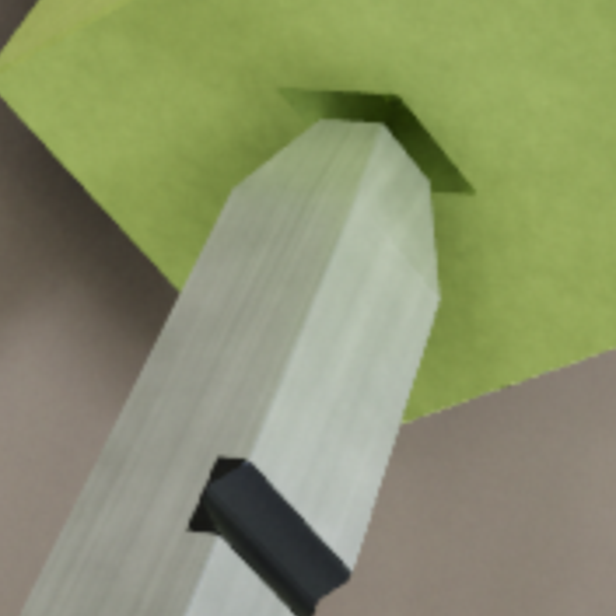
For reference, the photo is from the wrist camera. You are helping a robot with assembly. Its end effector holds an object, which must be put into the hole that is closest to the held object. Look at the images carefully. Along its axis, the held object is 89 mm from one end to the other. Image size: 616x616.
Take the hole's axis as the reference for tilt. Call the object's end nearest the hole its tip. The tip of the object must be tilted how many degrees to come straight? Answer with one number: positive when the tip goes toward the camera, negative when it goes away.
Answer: +2.7°

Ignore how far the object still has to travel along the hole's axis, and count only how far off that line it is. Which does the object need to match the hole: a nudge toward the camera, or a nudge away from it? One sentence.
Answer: It needs a nudge away from the camera.

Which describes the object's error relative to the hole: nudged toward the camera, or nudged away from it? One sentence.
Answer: It's nudged toward the camera.

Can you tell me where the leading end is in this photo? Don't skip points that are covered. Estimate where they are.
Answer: x=375, y=149

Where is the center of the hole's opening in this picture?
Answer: x=377, y=141

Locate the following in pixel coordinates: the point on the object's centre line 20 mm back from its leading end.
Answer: x=307, y=317

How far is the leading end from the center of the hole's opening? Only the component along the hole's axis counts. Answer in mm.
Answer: 3.0 mm

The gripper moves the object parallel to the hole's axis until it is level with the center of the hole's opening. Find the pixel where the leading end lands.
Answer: x=385, y=126
